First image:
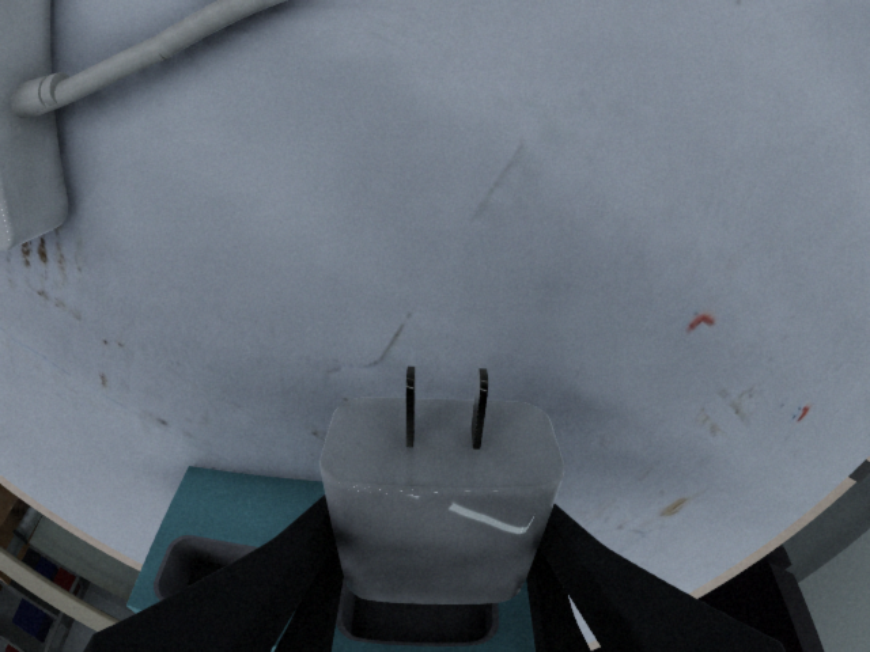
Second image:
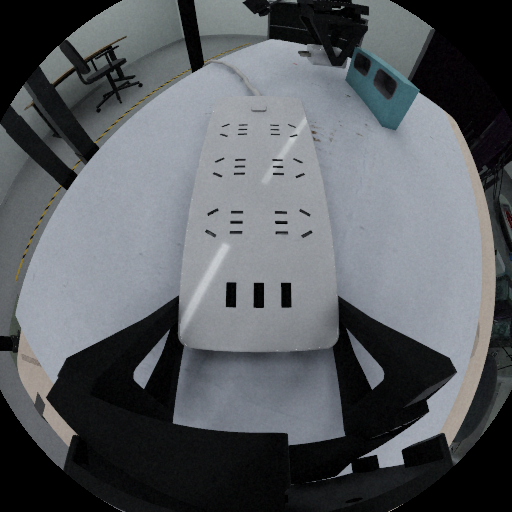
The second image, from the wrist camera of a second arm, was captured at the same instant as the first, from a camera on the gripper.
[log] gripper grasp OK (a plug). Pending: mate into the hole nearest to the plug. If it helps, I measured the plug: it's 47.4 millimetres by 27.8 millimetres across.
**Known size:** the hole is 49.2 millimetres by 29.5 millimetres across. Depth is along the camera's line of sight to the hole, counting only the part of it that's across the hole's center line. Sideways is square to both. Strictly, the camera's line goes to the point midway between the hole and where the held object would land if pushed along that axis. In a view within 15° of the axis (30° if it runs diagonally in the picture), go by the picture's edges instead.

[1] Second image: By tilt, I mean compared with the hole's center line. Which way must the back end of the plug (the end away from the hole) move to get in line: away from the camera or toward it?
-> Toward it
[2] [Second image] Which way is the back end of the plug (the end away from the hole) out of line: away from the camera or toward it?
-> Away from the camera
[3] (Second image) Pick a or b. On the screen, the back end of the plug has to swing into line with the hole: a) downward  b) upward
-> b
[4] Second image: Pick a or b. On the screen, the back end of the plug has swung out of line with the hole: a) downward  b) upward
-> a
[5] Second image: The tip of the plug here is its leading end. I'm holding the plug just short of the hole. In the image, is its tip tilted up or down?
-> Up
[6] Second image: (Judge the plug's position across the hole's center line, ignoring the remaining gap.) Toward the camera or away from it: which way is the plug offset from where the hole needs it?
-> Away
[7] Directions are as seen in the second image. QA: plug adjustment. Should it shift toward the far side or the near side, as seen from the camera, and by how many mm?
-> Near side, 5.3 mm
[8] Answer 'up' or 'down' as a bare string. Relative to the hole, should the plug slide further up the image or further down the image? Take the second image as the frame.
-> down
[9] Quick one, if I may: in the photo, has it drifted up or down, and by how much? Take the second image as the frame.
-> Up, 1.2 mm
